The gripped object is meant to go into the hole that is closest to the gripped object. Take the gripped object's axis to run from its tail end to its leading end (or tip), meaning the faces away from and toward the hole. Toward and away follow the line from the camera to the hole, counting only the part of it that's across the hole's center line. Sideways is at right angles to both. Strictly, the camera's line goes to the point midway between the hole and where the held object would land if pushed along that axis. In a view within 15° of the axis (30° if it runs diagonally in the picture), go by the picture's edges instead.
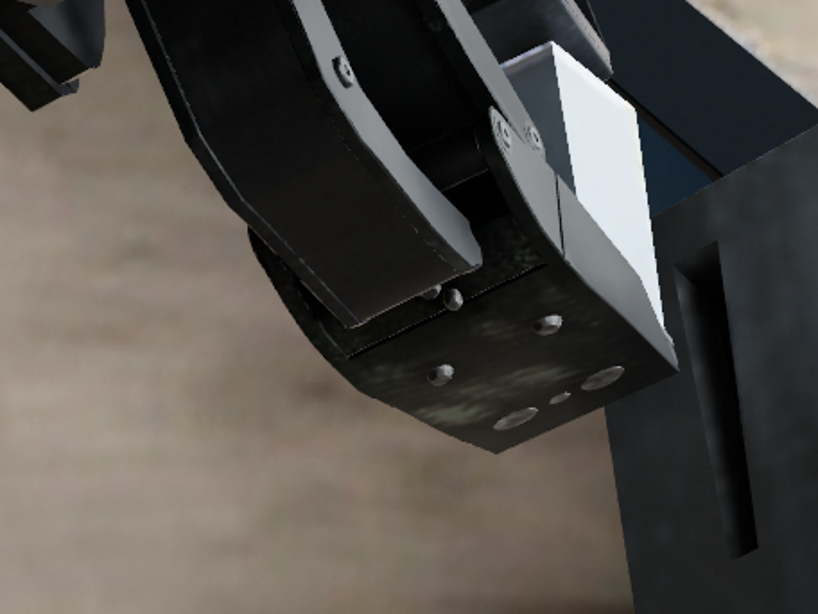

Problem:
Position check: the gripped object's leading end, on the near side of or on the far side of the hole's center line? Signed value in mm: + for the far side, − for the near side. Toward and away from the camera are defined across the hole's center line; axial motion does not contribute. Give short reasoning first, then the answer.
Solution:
Leading end at (650, 236), hole at (723, 396)
Gap along the axis ≈ 14.5 mm
Pushed straight in, it lands at (710, 293)
Its miss has a component of 80.7 px to the far side
Scale that way ≈ 5.02 px/mm
Offset = 80.7 / 5.02 = 16.1 mm
Answer: +16.1
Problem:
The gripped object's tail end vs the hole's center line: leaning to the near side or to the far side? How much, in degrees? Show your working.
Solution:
If it were straight, the gripped object would be seen about 50° from end-on
It's seen about 50° from end-on
Its tail end leans 50 - 50 = 0°
Answer: 0°
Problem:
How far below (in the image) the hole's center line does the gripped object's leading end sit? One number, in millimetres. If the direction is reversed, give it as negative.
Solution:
-8.7
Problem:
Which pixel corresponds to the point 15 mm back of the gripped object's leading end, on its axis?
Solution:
(586, 173)
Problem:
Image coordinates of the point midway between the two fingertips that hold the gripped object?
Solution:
(562, 255)
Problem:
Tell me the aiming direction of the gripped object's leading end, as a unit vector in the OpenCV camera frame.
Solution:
[0.57, 0.52, 0.64]
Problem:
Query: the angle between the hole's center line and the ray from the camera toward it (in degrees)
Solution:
48°
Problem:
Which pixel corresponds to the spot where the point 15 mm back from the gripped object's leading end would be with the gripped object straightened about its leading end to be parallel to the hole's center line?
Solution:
(586, 175)
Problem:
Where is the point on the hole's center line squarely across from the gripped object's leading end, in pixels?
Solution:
(662, 339)
